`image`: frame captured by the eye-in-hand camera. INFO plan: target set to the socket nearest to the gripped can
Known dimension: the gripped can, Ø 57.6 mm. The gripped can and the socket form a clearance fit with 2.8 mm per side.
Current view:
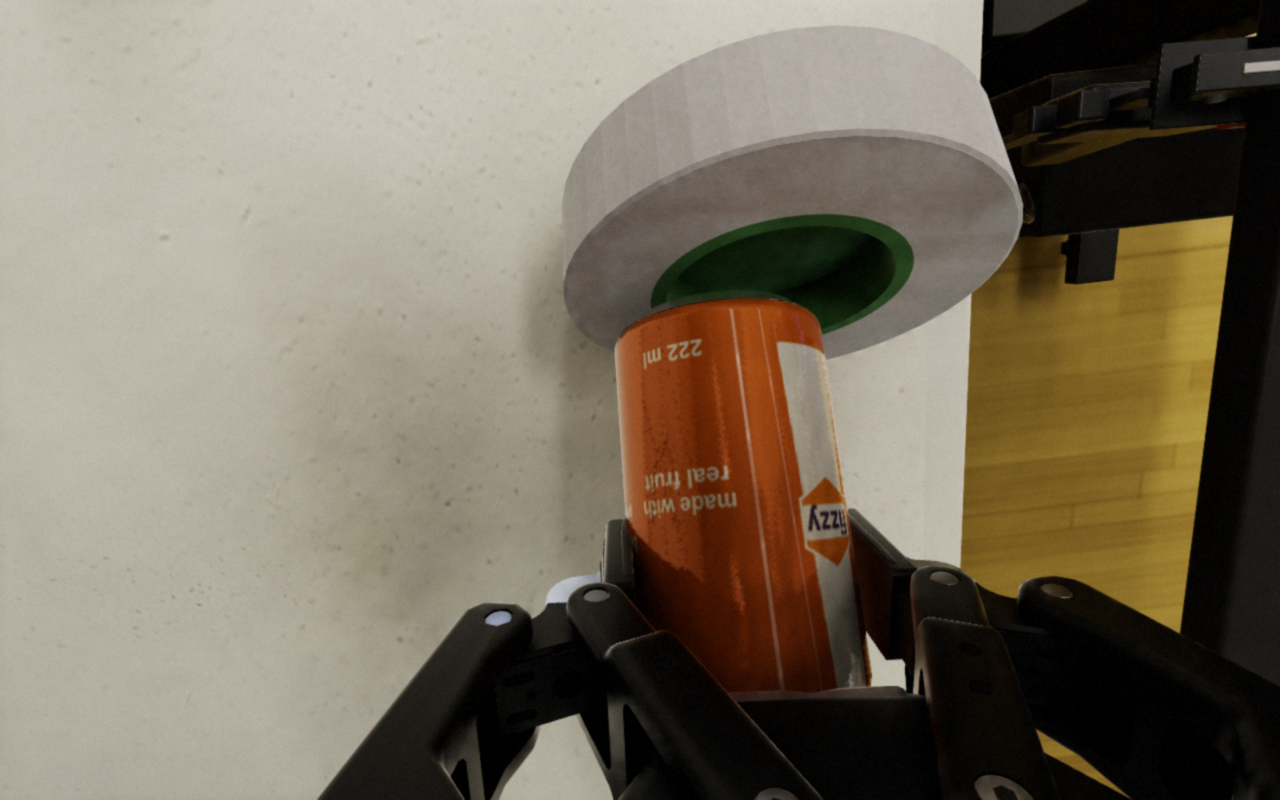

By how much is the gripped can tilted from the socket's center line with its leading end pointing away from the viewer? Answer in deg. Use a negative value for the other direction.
-7
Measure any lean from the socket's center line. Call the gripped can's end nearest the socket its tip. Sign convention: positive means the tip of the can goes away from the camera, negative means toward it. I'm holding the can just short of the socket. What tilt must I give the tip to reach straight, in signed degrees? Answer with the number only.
7
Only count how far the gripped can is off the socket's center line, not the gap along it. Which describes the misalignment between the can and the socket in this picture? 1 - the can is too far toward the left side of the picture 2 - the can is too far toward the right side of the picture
1
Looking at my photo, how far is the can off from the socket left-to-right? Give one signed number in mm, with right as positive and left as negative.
-19 mm
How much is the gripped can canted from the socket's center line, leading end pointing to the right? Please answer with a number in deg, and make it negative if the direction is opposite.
1
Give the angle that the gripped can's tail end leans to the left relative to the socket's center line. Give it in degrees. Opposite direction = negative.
1
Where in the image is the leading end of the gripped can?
(713, 321)
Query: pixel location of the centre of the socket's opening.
(776, 294)
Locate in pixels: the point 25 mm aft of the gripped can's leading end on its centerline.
(722, 406)
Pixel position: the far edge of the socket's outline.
(777, 339)
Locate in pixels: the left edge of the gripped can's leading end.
(631, 333)
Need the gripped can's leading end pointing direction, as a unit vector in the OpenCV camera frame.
[-0.07, -0.97, 0.21]
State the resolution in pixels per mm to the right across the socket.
3.6
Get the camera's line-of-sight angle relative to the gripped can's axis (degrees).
71
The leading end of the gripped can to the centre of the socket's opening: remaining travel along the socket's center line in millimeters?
6 mm
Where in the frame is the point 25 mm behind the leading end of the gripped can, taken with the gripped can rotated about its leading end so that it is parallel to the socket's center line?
(722, 403)
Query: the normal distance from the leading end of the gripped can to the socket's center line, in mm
19
